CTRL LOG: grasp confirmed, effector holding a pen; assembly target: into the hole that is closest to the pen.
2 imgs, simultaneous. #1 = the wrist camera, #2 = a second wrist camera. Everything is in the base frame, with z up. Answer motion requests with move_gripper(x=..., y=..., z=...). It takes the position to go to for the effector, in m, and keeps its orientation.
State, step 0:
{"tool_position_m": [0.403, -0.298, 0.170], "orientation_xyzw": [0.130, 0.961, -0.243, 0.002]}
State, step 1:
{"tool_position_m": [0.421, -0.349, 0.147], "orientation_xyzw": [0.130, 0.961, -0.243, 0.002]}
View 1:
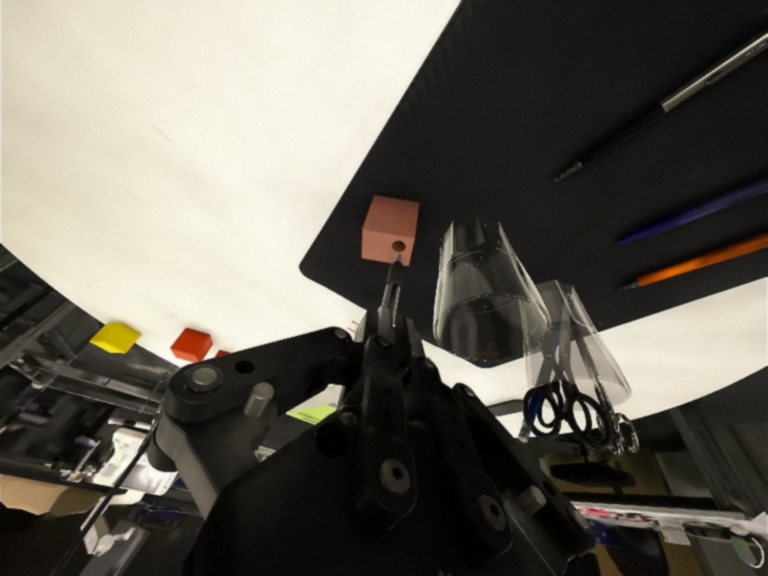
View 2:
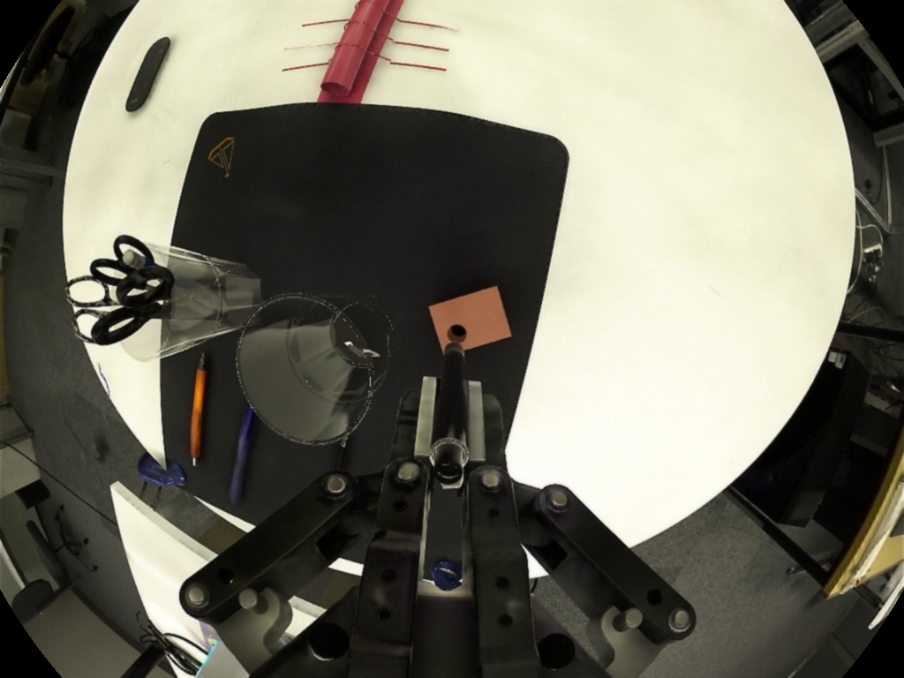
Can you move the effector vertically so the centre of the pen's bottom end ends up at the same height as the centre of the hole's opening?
move_gripper(x=0.421, y=-0.349, z=0.133)

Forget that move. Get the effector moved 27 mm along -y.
move_gripper(x=0.421, y=-0.376, z=0.147)
